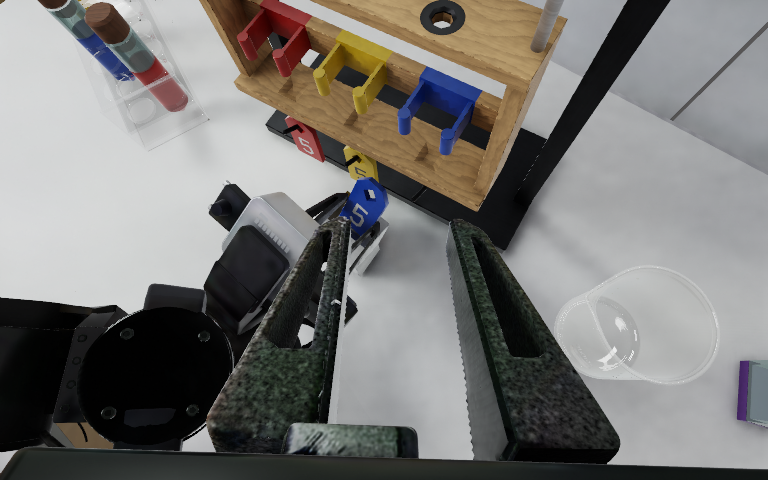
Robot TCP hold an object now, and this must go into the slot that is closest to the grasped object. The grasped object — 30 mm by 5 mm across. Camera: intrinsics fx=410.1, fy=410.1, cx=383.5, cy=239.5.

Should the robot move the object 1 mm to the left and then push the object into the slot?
Not yet. Swing the object's back end 3° to the left and 5° toward the viewer, pivoting on its leading end. Turn it 5° anticlockwise, as seen from its back end. Then make that move, and push it straight in.
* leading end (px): (353,226)
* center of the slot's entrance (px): (352,226)
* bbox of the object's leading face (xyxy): [338, 213, 367, 239]
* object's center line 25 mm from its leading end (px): (362,209)
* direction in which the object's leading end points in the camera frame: [-0.37, 0.52, 0.77]
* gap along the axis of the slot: 1 mm
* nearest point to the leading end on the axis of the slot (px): (352,226)
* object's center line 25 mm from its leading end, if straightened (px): (360,210)
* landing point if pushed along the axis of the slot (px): (353,226)
